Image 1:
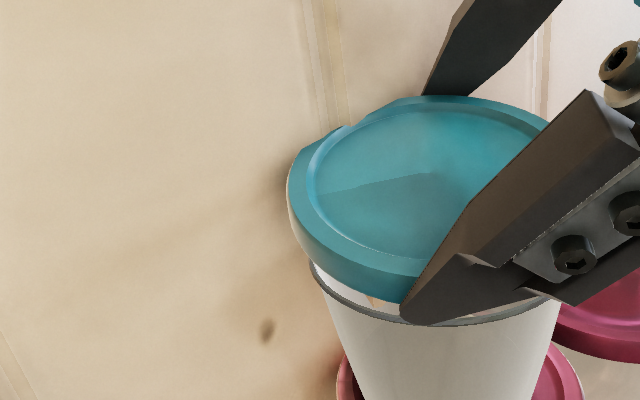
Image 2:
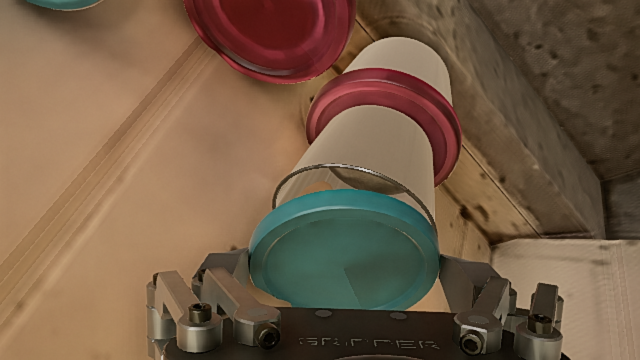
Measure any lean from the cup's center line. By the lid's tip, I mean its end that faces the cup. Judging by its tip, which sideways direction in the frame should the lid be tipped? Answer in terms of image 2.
Right
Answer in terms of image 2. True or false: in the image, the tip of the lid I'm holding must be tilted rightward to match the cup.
True
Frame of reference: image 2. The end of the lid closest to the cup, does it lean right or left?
It leans left.
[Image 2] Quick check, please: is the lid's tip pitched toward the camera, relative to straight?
No
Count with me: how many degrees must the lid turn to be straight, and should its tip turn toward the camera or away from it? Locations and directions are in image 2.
6 degrees, toward the camera.
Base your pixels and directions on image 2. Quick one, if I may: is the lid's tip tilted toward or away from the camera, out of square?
Away
